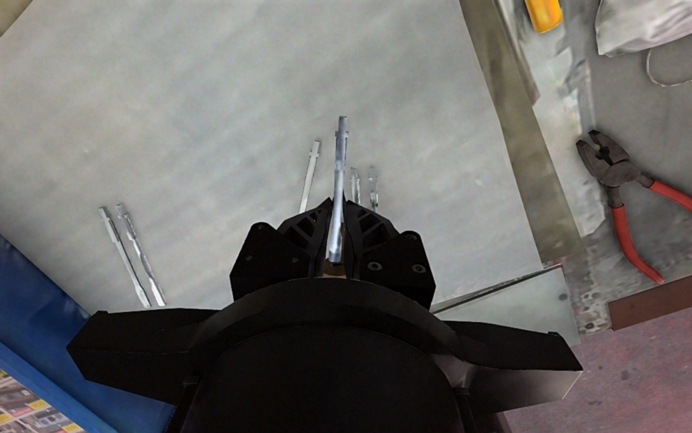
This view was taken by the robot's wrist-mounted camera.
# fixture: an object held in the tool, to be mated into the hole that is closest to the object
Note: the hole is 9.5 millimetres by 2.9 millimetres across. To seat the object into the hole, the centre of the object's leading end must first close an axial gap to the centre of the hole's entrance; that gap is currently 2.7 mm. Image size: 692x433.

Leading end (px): (334, 261)
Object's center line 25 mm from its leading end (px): (336, 229)
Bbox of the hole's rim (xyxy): [331, 262, 346, 266]
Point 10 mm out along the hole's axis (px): (337, 251)
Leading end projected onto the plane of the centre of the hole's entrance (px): (334, 265)
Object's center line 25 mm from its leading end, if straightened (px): (330, 227)
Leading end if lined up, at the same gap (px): (338, 261)

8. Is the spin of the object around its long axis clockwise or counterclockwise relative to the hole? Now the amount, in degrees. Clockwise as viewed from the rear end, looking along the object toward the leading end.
Hard to tell from this view: somewhere between 9.0° clockwise and 25.0° counterclockwise. A closer look or another angle would help.

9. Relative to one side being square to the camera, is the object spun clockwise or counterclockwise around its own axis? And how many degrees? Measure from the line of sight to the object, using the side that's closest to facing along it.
Hard to tell from this view: somewhere between 10.0° clockwise and 25.0° counterclockwise. A closer look or another angle would help.

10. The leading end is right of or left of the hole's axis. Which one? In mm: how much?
2.8 mm left

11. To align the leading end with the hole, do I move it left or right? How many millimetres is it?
2.8 mm right

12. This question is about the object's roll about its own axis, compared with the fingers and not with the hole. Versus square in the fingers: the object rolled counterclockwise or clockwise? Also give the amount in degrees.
Can't tell exactly from this view: probably between 6.0° clockwise and 28.0° counterclockwise. I'd look again from closer, or from another side.

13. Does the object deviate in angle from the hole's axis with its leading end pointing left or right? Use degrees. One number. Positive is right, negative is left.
-8.5

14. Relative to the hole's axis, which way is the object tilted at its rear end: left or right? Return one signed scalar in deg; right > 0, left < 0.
+8.5

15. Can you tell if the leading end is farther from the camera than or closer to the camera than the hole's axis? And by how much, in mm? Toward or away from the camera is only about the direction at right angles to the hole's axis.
0.0 mm

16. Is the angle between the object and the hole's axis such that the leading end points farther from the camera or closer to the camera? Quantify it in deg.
6.1° farther

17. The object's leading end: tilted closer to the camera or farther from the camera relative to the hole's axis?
Farther
